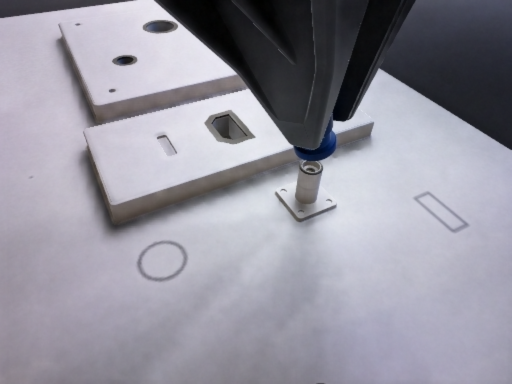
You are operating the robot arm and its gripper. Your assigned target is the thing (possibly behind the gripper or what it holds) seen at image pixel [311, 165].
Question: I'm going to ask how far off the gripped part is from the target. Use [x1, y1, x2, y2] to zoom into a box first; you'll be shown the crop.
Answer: [280, 110, 380, 210]
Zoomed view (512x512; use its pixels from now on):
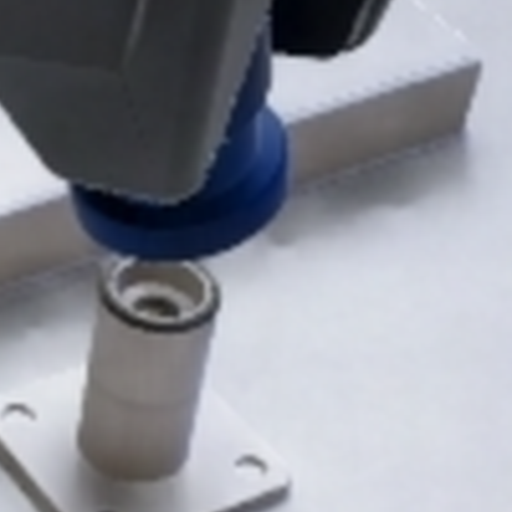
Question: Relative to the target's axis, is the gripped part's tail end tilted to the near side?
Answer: Yes
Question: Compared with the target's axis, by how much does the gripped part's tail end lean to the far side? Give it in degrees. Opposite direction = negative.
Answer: -9.8
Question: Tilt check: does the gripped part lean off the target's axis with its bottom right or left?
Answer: Right
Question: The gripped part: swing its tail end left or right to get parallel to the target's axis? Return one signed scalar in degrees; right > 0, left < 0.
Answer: 13.0
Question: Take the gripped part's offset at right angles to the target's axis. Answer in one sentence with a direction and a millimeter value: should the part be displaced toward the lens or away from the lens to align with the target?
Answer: It should be displaced 2.2 mm away from the lens.
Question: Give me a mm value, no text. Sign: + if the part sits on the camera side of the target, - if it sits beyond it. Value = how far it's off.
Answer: 2.2
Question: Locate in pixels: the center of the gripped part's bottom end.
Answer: (180, 187)
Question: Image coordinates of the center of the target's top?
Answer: (160, 286)
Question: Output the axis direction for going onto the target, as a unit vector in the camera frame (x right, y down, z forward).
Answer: [-0.03, 0.71, 0.70]
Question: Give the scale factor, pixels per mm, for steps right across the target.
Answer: 14.8
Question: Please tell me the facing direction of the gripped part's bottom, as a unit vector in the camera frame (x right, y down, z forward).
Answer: [0.22, 0.61, 0.76]
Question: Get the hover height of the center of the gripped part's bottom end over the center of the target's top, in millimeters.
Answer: 10.1
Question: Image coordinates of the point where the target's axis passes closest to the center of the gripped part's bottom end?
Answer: (181, 167)
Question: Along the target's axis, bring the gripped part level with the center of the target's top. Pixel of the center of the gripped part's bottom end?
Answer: (159, 307)
